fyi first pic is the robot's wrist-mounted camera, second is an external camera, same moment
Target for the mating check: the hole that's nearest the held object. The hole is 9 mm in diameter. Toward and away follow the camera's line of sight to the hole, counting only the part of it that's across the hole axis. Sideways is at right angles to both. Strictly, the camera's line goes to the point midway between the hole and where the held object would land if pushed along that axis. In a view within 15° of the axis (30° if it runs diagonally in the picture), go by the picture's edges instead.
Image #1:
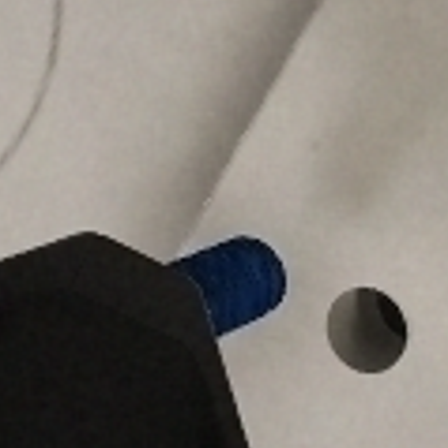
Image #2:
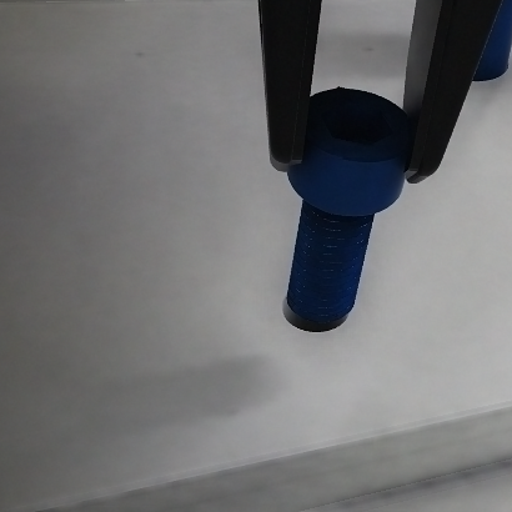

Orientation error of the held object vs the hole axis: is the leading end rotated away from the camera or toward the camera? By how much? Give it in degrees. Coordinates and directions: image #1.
toward, 4 deg

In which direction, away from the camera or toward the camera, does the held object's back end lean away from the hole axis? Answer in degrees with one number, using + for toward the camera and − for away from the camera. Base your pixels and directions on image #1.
-4

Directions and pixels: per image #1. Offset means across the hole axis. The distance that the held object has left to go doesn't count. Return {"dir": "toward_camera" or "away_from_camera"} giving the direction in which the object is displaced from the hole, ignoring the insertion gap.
{"dir": "away_from_camera"}

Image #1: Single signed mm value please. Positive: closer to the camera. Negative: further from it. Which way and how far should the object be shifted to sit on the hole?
2.4

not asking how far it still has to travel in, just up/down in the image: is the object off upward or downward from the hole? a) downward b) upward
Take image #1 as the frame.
b

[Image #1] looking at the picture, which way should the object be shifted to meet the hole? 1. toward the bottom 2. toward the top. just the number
1
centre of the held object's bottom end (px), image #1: (250, 276)
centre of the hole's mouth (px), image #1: (365, 330)
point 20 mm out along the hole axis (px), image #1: (280, 380)
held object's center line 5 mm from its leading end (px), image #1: (223, 287)
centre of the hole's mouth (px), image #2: (316, 306)
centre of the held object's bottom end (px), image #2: (320, 299)
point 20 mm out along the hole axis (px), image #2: (328, 197)
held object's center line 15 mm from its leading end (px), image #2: (340, 211)
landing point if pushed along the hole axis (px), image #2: (313, 365)
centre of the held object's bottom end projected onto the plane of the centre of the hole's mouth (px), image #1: (303, 252)
